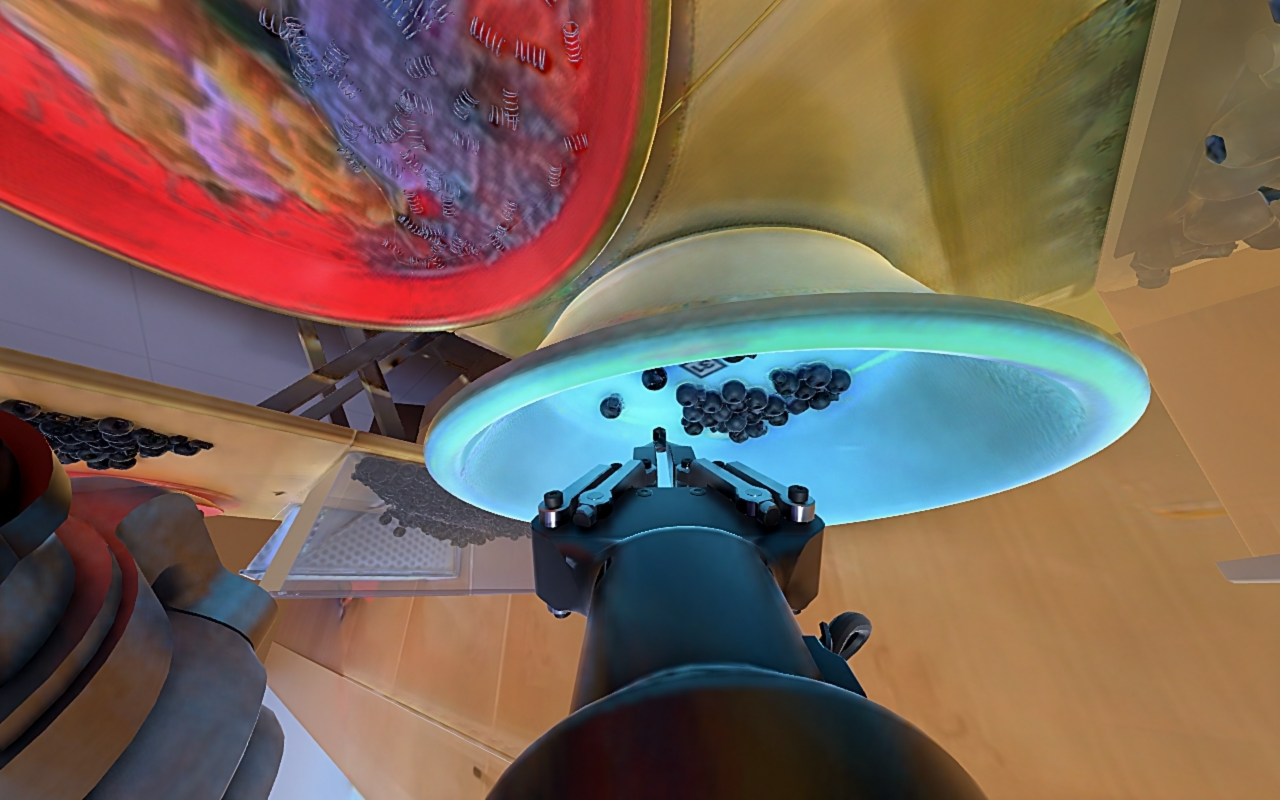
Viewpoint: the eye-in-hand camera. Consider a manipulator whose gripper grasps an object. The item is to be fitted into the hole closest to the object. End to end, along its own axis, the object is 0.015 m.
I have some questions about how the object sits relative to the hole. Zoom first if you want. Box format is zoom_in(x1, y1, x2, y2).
zoom_in(610, 340, 720, 450)
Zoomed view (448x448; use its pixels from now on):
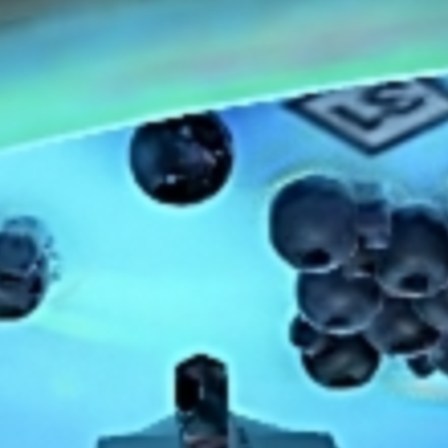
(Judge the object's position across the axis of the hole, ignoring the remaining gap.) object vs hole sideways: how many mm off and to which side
1.7 mm, right
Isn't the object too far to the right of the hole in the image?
Yes
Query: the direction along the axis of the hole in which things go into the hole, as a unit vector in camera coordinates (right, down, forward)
[-0.02, -0.89, 0.46]
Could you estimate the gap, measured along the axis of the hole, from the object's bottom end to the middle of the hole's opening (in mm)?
30.9
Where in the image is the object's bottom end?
(200, 356)
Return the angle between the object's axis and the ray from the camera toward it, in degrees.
63
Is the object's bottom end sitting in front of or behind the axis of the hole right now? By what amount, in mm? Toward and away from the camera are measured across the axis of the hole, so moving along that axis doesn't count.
1.7 mm in front
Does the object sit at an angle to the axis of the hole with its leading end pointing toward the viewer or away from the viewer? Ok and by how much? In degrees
4° away
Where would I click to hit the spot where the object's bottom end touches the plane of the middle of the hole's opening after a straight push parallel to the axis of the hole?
(192, 184)
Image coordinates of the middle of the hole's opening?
(182, 190)
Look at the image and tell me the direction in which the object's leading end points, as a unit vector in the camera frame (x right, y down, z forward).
[-0.02, -0.85, 0.52]
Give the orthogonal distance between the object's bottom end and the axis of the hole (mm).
2.4
